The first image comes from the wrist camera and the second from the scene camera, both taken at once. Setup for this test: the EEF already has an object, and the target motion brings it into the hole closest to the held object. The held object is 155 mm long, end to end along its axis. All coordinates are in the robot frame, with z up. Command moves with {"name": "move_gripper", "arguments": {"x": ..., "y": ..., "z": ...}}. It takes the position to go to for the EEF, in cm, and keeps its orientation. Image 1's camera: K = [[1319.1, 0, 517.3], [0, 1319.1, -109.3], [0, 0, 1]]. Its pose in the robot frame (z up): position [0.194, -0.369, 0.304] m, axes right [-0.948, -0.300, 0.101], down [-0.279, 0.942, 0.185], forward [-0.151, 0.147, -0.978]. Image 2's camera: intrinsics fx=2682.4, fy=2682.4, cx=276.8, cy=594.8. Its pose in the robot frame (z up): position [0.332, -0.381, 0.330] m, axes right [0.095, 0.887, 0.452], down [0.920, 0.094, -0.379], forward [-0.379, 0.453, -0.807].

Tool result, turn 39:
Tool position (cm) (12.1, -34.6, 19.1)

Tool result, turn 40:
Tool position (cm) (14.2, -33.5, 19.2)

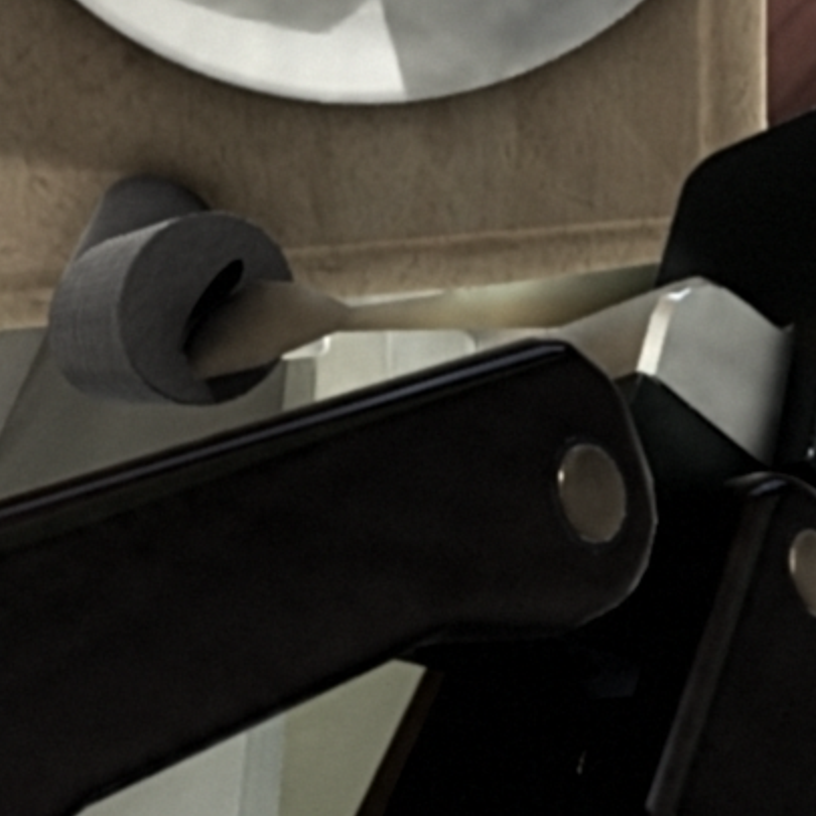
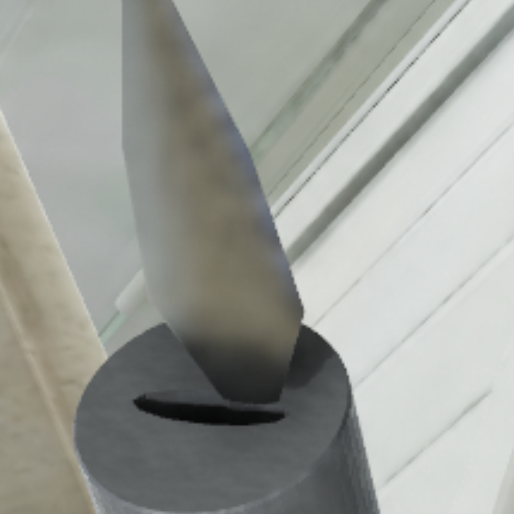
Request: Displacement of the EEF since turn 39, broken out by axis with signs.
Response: (2.1, 1.1, 0.1)
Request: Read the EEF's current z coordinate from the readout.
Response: 19.2
